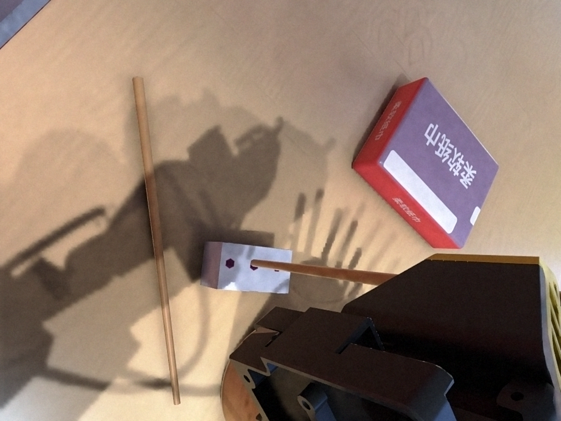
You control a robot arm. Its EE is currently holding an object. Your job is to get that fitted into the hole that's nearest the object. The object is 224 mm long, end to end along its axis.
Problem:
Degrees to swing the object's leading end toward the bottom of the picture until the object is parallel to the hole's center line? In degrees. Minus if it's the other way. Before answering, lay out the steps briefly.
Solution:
Leading end at (253, 262)
50 mm back along its center line: (298, 268)
If it were straight, that would be at (292, 267)
The difference has a component of 0.9 px toward the bottom of the picture
At about 1.76 px/mm, that's 0.9 / 1.76 = 0.5 mm
Its rear end leans asin(0.5 / 50) = 1° that way, so its leading end points toward the top of the picture
Answer: +1

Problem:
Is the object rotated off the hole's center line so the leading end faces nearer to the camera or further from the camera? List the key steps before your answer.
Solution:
If it were straight, the object would be seen about 27° from end-on
It's seen about 31° from end-on
Its rear end leans 31 - 27 = 4° further from the camera, so its leading end points nearer to the camera
Answer: Nearer

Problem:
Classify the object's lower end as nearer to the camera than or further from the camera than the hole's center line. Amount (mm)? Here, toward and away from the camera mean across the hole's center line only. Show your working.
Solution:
Leading end at (253, 262), hole at (254, 265)
Gap along the axis ≈ 9.5 mm
Pushed straight in, it lands at (247, 262)
Its miss has a component of 7.6 px nearer to the camera
Scale that way ≈ 1.31 px/mm
Offset = 7.6 / 1.31 = 5.8 mm
Answer: 5.8 mm nearer
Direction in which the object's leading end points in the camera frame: [-0.56, 0.03, 0.83]
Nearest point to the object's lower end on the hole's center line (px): (260, 266)
